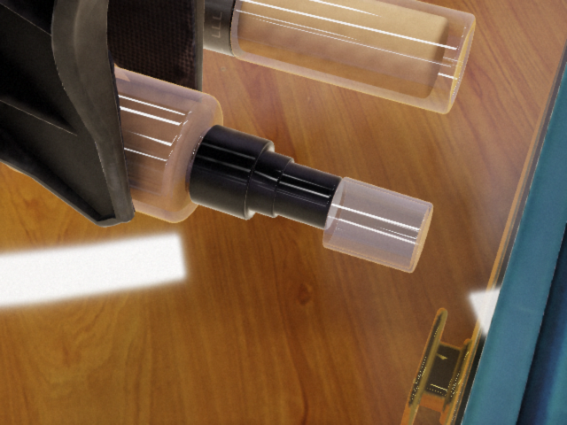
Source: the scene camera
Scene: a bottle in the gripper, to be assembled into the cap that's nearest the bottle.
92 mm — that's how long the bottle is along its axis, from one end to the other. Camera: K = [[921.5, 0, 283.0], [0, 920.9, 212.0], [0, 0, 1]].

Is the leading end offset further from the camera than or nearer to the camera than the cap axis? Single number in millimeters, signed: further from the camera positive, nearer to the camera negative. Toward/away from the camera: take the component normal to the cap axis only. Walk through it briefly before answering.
Leading end at (335, 204), cap at (335, 212)
Gap along the axis ≈ 0.9 mm
Pushed straight in, it lands at (338, 205)
Its miss has a component of 1.2 px further from the camera
Scale that way ≈ 0.64 px/mm
Offset = 1.2 / 0.64 = 1.9 mm
=> 1.9
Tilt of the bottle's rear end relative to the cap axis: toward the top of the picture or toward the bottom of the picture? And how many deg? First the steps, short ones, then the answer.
Leading end at (335, 204)
50 mm back along its center line: (165, 150)
If it were straight, that would be at (165, 152)
The difference has a component of 2.0 px toward the top of the picture
At about 3.61 px/mm, that's 2.0 / 3.61 = 0.6 mm
Its rear end leans asin(0.6 / 50) = 1° that way, so its leading end points toward the bottom of the picture
=> 1° up
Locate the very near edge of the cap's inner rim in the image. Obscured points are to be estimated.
(329, 210)
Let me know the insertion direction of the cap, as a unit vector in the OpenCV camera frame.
[0.93, 0.29, -0.22]
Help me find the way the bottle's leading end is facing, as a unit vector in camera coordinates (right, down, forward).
[0.93, 0.30, -0.21]
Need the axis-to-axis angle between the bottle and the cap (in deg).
1
